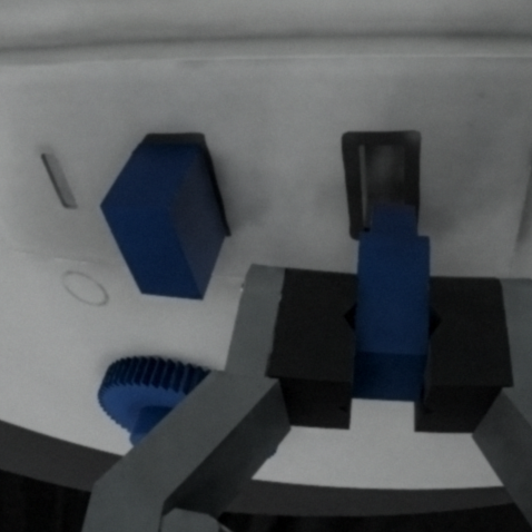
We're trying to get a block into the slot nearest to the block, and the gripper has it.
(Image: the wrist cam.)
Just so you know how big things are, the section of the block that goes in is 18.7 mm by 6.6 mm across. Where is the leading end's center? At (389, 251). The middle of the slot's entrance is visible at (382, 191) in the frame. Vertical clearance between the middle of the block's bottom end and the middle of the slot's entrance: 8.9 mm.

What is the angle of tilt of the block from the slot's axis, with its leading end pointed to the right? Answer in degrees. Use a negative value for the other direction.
-0.6
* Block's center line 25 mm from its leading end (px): (387, 368)

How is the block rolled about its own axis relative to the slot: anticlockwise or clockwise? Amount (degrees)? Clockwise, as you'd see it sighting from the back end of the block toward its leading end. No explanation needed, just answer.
Clockwise, 5.2°

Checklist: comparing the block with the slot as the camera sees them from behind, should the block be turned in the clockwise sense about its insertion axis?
No

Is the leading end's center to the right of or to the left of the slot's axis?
Right

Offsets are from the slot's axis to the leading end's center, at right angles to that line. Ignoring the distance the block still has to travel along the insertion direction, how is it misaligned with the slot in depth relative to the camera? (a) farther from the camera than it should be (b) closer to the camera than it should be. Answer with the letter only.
a

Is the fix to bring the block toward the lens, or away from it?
Toward the lens, 5 mm.

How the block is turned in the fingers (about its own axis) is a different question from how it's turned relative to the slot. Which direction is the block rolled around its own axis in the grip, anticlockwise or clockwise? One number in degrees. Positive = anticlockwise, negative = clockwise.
-0.4
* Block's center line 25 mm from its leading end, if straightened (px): (384, 385)
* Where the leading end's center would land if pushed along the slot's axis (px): (390, 214)

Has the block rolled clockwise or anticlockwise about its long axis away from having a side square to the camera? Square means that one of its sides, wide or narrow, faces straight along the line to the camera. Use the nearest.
Clockwise

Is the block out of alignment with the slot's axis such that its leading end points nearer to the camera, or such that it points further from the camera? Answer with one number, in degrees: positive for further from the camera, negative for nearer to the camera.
9.2
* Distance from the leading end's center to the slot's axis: 5 mm
